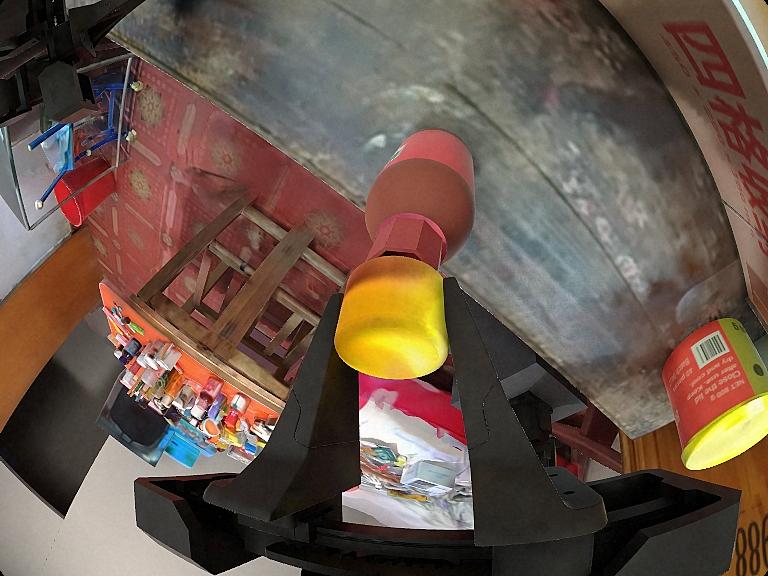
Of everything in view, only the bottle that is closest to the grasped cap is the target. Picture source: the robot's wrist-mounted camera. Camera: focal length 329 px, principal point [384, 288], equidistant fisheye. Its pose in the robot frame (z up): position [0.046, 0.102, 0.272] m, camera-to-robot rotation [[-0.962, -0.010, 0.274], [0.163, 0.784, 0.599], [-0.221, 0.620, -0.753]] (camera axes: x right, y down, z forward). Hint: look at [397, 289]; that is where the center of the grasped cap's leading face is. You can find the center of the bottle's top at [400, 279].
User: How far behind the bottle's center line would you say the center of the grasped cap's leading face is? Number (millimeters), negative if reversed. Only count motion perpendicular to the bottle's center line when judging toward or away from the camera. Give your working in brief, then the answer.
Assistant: Leading end at [397, 289], bottle at [400, 279]
Gap along the axis ≈ 9.0 mm
Pushed straight on, it lands at [401, 273]
Its miss has a component of 5.5 px toward the viewer
Scale that way ≈ 2.15 px/mm
Offset = 5.5 / 2.15 = 2.6 mm
=> -2.6
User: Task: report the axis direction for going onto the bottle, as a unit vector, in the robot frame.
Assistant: [0.00, 0.00, -1.00]
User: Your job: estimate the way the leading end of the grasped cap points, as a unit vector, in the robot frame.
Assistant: [0.10, -0.15, -0.98]
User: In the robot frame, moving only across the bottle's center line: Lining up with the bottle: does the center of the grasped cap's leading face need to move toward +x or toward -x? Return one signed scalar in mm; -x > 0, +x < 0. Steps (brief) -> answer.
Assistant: Move to the right ≈ 0.0 mm, along [-0.93, 0.36, 0.00]
Move away from the viewer ≈ 2.6 mm, along [0.36, 0.93, 0.00]
x: 0.0 × -0.93 + 2.6 × 0.36 = 0.9 mm
=> -0.9
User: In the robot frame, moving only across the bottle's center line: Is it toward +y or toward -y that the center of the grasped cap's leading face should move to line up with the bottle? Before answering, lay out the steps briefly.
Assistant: Move to the right ≈ 0.0 mm, along [-0.93, 0.36, 0.00]
Move away from the viewer ≈ 2.6 mm, along [0.36, 0.93, 0.00]
y: 0.0 × 0.36 + 2.6 × 0.93 = 2.4 mm
=> +y
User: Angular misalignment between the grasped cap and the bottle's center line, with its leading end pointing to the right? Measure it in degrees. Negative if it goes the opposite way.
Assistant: -9
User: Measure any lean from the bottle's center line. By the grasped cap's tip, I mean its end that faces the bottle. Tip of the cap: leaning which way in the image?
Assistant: Left
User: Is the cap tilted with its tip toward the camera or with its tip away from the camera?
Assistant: It's tilted 6° with its tip toward the camera.
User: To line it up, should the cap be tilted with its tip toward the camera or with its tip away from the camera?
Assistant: Tilt it 6° with its tip away from the camera.
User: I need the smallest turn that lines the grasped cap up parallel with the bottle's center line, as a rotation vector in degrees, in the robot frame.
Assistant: [9, 6, 0]
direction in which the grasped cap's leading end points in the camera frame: [0.10, -0.73, 0.68]
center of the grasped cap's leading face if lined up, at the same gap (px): [395, 294]
